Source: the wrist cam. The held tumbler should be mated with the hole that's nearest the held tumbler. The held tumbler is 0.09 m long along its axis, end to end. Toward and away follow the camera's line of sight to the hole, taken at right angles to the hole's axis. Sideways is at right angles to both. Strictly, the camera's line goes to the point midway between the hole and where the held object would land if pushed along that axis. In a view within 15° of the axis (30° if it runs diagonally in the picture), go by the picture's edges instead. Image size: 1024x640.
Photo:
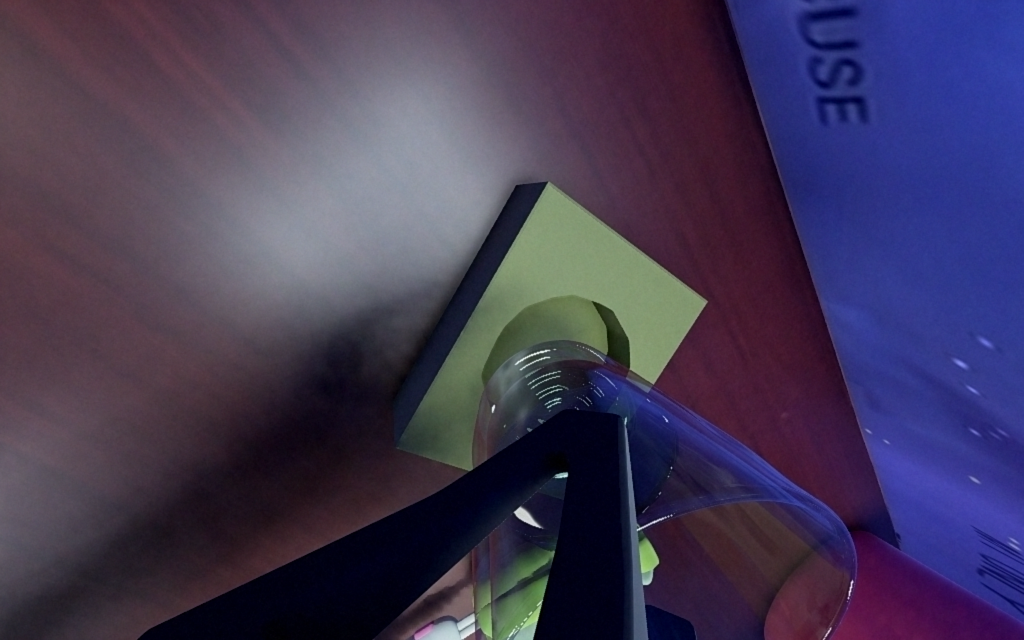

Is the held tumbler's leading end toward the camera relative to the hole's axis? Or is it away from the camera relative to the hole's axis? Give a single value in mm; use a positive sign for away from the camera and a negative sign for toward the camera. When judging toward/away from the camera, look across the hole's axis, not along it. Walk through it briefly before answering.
Leading end at [550, 405], hole at [560, 371]
Gap along the axis ≈ 6.6 mm
Pushed straight in, it lands at [544, 398]
Its miss has a component of 9.2 px away from the camera
Scale that way ≈ 1.9 px/mm
Offset = 9.2 / 1.9 = 4.8 mm
Final answer: 4.8
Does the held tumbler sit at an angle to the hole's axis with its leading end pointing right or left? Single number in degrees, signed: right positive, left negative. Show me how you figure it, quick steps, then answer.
Leading end at [550, 405]
50 mm back along its center line: [600, 498]
If it were straight, that would be at [617, 489]
The difference has a component of 18.3 px left
At about 3.37 px/mm, that's 18.3 / 3.37 = 5.4 mm
Its tail end leans asin(5.4 / 50) = 6° that way, so its leading end points right
Final answer: 6
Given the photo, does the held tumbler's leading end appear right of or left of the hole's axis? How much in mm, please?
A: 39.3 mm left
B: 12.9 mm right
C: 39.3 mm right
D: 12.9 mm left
D
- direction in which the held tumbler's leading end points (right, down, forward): [-0.20, -0.34, 0.92]
